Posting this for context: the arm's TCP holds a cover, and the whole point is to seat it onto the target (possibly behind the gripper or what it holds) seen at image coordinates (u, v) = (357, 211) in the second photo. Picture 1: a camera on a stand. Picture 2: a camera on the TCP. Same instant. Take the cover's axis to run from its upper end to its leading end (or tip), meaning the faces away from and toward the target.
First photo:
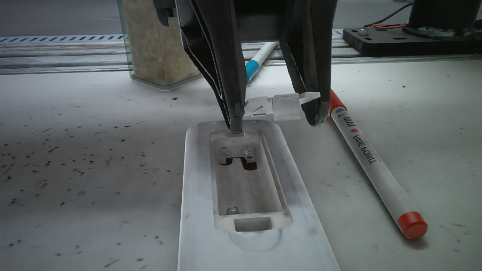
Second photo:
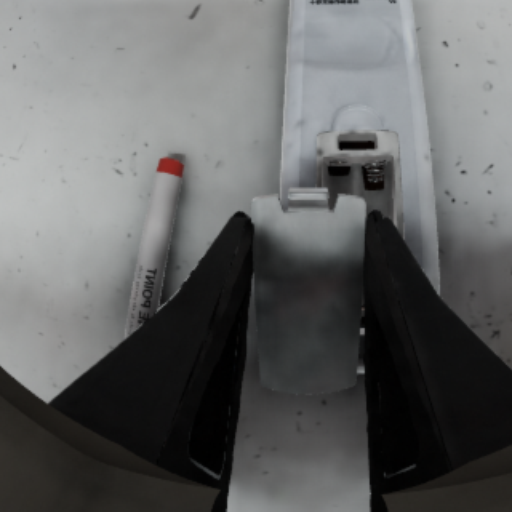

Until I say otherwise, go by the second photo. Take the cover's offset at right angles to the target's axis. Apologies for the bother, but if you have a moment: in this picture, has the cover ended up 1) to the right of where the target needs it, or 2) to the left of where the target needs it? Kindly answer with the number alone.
2
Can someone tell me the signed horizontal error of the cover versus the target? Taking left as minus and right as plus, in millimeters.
-13.4 mm
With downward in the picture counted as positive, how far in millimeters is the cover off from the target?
-1.9 mm
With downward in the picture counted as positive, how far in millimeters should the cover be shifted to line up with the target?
+1.9 mm
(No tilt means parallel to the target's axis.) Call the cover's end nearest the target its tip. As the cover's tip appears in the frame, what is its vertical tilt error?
Tip tilted up
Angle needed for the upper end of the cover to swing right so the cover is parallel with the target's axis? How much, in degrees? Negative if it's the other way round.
-2
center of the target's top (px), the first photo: [246, 179]
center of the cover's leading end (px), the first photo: [287, 120]
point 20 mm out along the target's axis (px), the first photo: [247, 133]
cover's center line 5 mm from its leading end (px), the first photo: [285, 105]
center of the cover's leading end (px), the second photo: [308, 190]
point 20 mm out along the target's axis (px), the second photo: [363, 200]
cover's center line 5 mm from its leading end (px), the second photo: [308, 197]
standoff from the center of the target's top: 25.1 mm
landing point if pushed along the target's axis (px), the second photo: [310, 206]
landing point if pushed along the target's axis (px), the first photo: [282, 179]
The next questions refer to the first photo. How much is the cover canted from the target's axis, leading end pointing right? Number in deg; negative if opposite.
+9
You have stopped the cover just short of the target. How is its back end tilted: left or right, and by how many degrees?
Left, 9°
